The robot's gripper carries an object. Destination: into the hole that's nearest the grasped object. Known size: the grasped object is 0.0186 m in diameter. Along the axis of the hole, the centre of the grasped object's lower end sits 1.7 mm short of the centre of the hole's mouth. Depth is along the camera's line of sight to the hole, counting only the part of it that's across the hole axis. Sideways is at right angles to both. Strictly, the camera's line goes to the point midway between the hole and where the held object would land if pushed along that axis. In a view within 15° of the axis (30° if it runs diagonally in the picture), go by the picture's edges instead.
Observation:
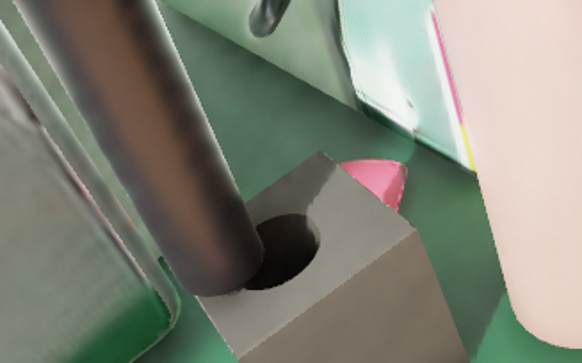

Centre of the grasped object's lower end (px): (222, 266)
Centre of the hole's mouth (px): (273, 250)
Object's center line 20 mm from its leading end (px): (180, 185)
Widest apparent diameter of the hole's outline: 103 px
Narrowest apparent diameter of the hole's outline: 64 px
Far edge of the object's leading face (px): (208, 244)
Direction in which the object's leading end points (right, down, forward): [0.25, 0.65, 0.71]
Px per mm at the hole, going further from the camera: 3.1
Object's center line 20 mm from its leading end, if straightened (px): (169, 193)
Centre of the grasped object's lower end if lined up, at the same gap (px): (270, 245)
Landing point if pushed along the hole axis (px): (226, 272)
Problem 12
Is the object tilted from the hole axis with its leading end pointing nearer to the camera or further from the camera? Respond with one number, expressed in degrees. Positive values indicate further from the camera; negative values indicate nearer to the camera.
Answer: -2
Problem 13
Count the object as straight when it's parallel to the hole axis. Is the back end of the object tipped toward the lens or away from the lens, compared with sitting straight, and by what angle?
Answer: Away from the lens, 2°
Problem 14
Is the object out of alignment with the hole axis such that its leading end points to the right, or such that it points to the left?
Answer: Left
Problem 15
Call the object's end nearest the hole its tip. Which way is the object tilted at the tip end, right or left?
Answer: Left
